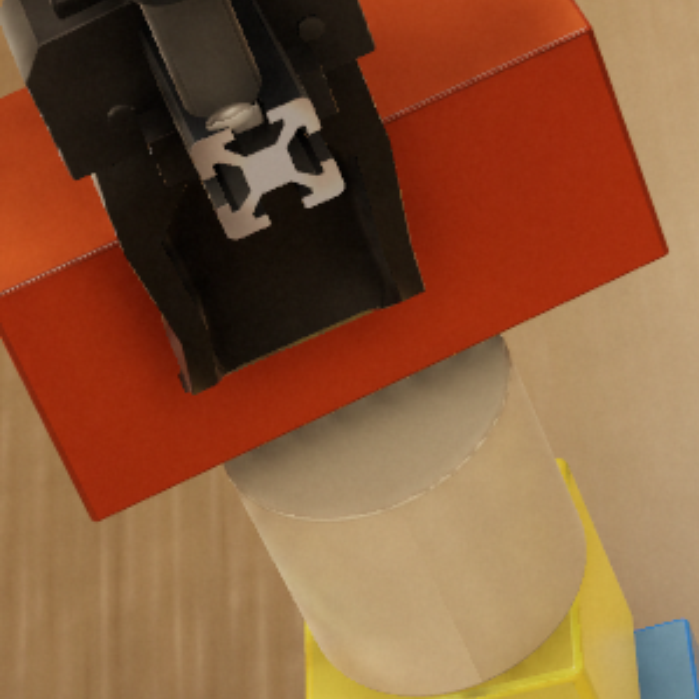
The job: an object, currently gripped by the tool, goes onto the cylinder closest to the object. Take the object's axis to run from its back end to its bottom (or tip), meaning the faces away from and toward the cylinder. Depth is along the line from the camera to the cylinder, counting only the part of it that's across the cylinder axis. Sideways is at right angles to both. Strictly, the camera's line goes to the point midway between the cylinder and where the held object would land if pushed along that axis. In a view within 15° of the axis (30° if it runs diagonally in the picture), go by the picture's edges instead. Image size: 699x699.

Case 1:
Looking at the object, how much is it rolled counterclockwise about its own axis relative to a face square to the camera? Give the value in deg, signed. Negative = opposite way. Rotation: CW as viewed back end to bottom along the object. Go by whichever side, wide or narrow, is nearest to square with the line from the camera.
2

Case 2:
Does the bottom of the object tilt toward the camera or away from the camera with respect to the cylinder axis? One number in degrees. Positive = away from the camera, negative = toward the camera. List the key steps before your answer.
Bottom at (344, 302)
10 mm back along its center line: (313, 229)
If it were straight, that would be at (313, 236)
The difference has a component of 6.5 px away from the camera
At about 7.01 px/mm, that's 6.5 / 7.01 = 0.9 mm
Its back end leans asin(0.9 / 10) = 5° that way, so its bottom points toward the camera
Answer: -5

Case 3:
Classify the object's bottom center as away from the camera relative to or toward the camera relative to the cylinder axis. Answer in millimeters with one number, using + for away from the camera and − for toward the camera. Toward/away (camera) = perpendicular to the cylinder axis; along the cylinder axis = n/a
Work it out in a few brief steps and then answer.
Bottom at (344, 302), cylinder at (362, 396)
Gap along the axis ≈ 3.5 mm
Pushed straight on, it lands at (354, 325)
Its miss has a component of 68.1 px away from the camera
Scale that way ≈ 7.17 px/mm
Offset = 68.1 / 7.17 = 9.5 mm
Answer: 9.5

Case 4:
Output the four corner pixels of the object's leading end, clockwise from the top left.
(25, 347), (571, 99), (673, 256), (94, 525)

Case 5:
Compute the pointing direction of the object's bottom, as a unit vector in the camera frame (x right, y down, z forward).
[0.21, 0.76, 0.62]

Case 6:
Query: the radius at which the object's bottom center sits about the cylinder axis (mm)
9.8 mm
